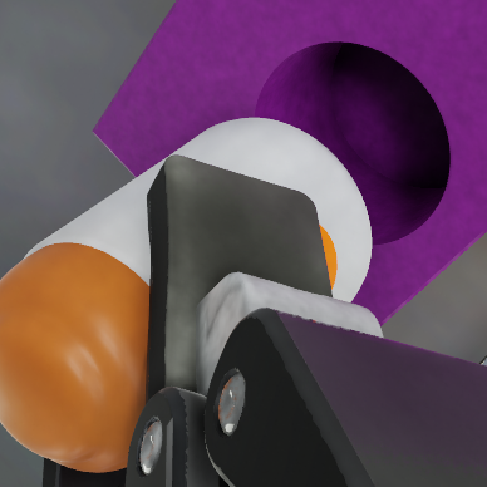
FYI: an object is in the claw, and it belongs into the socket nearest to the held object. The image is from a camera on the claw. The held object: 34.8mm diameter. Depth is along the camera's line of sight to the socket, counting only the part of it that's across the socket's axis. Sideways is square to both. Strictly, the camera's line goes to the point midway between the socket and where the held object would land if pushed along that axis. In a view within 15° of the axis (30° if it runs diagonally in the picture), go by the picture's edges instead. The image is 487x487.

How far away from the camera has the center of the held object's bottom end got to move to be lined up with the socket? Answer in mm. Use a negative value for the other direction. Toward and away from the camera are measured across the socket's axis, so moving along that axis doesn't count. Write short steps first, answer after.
Leading end at (275,217), socket at (345,146)
Gap along the axis ≈ 19.1 mm
Pushed straight in, it lands at (331,178)
Its miss has a component of 29.9 px further from the camera
Scale that way ≈ 5.06 px/mm
Offset = 29.9 / 5.06 = 5.9 mm
=> -5.9

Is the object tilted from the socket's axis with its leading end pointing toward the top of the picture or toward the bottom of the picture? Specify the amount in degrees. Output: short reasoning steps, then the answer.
Leading end at (275,217)
50 mm back along its center line: (76,362)
If it were straight, that would be at (73,358)
The difference has a component of 5.3 px toward the bottom of the picture
At about 8.09 px/mm, that's 5.3 / 8.09 = 0.7 mm
Its back end leans asin(0.7 / 50) = 1° that way, so its leading end points toward the top of the picture
=> Up, 1°

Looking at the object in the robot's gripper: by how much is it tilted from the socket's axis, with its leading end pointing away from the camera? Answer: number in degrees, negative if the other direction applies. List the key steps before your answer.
If it were straight, the object would be seen about 38° from end-on
It's seen about 38° from end-on
Its back end leans 38 - 38 = 0°
=> 0

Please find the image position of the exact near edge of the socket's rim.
(427,90)

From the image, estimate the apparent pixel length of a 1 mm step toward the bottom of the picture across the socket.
6.0
